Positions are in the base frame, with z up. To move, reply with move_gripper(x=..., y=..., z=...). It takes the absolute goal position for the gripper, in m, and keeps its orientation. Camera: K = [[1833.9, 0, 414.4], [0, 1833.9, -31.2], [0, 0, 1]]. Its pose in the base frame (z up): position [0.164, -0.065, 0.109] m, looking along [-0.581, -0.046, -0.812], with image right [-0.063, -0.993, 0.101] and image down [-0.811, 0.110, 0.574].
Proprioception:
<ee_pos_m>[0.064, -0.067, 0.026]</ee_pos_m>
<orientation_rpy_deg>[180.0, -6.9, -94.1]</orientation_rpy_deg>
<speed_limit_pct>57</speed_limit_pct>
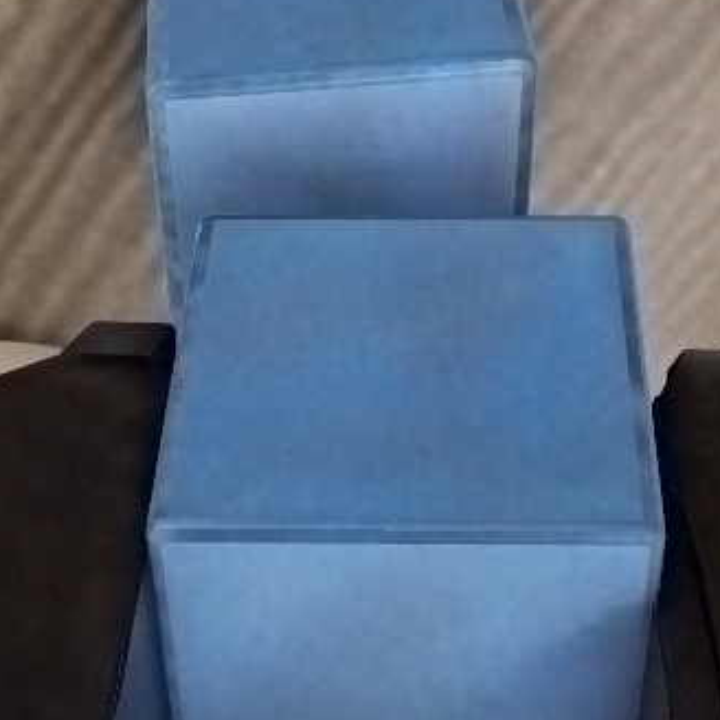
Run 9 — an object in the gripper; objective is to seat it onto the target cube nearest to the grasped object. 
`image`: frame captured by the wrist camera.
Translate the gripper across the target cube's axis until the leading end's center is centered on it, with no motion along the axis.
move_gripper(x=0.066, y=-0.063, z=0.026)
